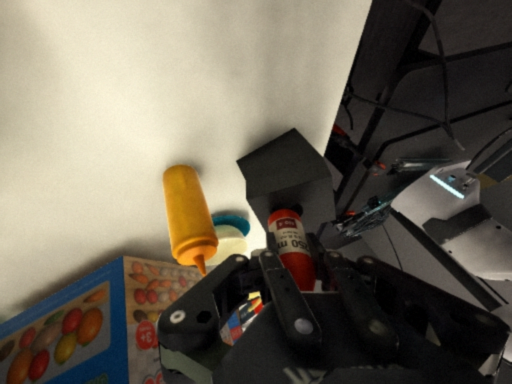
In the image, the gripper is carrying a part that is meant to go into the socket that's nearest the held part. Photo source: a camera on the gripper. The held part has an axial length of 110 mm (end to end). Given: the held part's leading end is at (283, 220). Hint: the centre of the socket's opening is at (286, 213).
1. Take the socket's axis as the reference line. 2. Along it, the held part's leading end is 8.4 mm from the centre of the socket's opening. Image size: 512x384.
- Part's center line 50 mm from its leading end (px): (291, 262)
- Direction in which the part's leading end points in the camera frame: [-0.02, -0.55, 0.84]
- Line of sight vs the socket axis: 53°
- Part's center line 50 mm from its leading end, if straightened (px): (292, 268)
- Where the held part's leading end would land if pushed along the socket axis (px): (282, 213)
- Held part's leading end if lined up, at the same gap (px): (287, 219)
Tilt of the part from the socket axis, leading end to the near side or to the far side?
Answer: Far side
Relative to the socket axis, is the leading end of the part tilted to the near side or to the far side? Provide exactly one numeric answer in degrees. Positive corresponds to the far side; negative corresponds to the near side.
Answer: 12
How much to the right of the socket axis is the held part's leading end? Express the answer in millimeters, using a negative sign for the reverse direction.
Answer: -4.1
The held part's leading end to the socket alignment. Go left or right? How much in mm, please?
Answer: Right, 4.1 mm
